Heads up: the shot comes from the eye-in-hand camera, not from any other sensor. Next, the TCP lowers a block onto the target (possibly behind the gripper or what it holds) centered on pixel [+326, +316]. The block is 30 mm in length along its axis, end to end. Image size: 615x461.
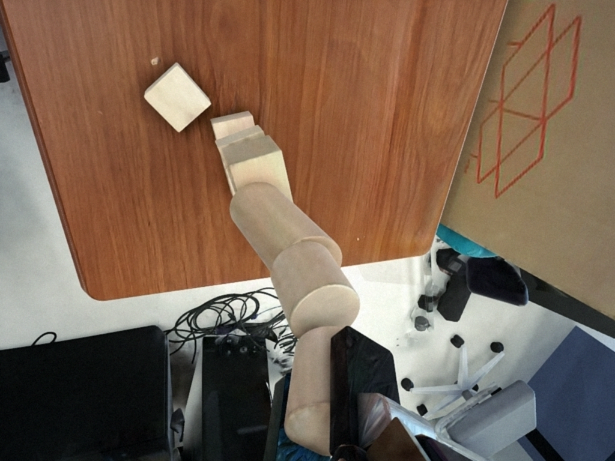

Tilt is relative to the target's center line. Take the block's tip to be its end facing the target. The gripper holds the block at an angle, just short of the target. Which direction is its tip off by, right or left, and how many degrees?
Right, 22 degrees
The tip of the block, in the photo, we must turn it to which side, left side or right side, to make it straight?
left
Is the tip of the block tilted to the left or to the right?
The tip is tilted to the right.
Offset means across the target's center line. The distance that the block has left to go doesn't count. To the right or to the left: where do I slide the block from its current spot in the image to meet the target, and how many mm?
To the right, 4 mm
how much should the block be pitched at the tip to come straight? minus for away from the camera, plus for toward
+9°
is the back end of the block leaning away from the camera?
no
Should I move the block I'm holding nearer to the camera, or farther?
I should move it nearer.
